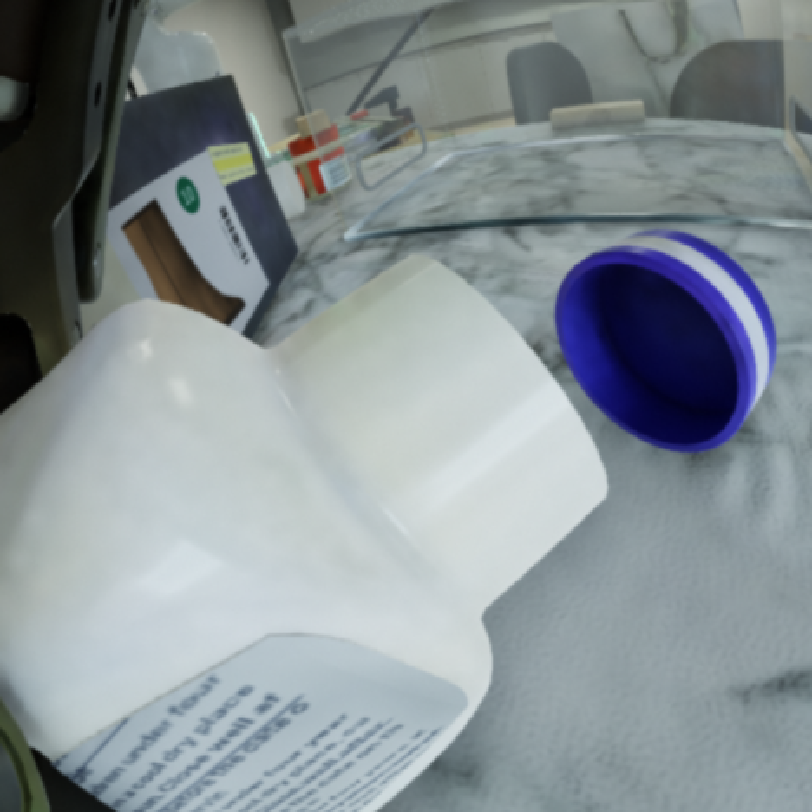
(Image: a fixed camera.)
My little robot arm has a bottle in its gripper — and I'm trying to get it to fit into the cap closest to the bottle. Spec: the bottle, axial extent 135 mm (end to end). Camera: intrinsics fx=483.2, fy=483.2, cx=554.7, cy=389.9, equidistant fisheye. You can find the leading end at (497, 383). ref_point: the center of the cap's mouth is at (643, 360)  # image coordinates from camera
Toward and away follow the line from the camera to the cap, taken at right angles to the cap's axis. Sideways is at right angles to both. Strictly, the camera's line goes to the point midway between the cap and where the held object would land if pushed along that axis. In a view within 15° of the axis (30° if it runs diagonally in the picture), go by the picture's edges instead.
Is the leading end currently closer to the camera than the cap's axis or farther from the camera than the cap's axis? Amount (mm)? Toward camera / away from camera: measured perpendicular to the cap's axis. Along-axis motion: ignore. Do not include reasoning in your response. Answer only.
12 mm closer

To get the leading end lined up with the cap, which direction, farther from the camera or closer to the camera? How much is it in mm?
12 mm farther

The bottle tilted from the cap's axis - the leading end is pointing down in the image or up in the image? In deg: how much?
0°

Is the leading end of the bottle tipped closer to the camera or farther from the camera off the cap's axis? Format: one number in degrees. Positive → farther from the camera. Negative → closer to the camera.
-15

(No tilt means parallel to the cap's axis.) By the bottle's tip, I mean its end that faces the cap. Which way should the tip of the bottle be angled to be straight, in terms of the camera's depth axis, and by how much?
Away from the camera, 15°

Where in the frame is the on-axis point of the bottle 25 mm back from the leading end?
(327, 525)

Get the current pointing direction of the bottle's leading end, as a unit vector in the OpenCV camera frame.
[0.73, -0.62, 0.31]

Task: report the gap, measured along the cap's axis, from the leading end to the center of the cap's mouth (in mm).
31

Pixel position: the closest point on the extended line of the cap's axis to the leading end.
(519, 475)

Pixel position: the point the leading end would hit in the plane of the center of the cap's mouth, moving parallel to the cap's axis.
(643, 275)

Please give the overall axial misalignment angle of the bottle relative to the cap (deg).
15
